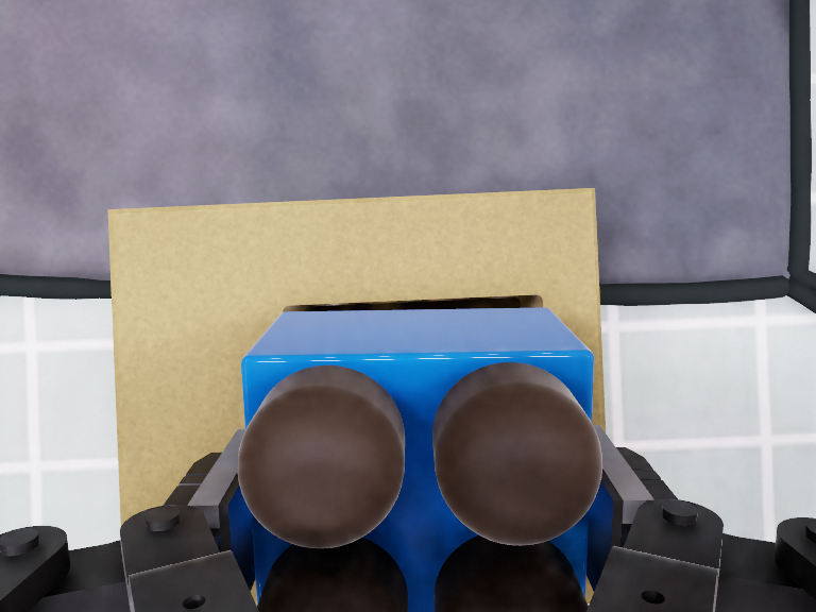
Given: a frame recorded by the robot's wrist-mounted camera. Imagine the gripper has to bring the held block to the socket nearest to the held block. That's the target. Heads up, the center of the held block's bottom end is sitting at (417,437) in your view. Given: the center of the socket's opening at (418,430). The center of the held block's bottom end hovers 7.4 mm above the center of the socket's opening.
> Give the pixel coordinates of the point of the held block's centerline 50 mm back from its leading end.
(420,553)
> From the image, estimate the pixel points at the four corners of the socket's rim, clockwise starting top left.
(282,305), (542,294), (554,555), (293,566)
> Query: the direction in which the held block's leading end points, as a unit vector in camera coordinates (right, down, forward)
[0.00, -0.20, 0.98]
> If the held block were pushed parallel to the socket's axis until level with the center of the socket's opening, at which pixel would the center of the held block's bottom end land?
(417,432)
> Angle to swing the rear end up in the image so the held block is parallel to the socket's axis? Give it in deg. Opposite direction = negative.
12
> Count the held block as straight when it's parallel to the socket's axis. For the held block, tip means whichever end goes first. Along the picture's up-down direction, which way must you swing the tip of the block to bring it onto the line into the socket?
Downward
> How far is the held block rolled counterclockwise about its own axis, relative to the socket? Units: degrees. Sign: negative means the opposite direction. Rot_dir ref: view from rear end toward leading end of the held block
-2
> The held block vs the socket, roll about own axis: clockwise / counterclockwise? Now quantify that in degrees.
clockwise, 2 deg
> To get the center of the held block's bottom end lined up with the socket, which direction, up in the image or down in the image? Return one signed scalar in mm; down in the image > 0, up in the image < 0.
-0.5
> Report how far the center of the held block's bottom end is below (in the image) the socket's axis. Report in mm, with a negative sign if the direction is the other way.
0.5
